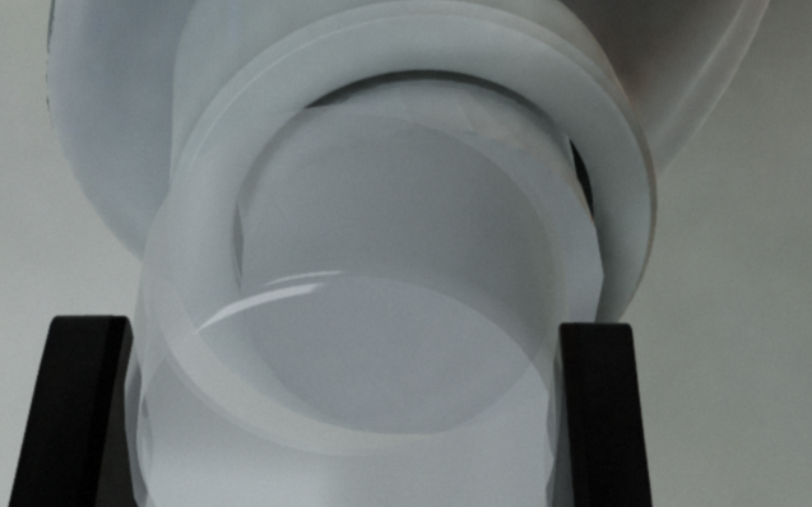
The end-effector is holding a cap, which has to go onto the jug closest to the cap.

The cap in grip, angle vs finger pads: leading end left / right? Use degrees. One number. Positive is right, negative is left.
0
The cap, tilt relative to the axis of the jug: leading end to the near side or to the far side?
near side
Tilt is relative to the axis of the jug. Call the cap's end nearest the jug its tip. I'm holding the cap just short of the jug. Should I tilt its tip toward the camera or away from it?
Away from the camera.
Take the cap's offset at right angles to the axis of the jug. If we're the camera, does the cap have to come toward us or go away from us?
away from us
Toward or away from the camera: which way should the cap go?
Away from the camera
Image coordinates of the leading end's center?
(354, 292)
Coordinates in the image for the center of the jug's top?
(424, 291)
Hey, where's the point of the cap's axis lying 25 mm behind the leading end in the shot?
(345, 448)
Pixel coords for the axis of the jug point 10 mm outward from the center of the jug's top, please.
(430, 343)
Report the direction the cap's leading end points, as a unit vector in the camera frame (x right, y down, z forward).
[-0.02, -0.59, 0.81]
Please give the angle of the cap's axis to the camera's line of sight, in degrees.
36 degrees
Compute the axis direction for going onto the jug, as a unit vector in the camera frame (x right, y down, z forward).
[-0.09, -0.54, 0.84]
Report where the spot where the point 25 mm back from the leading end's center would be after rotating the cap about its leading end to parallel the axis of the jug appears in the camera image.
(362, 436)
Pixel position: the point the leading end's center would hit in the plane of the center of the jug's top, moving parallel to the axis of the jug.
(353, 275)
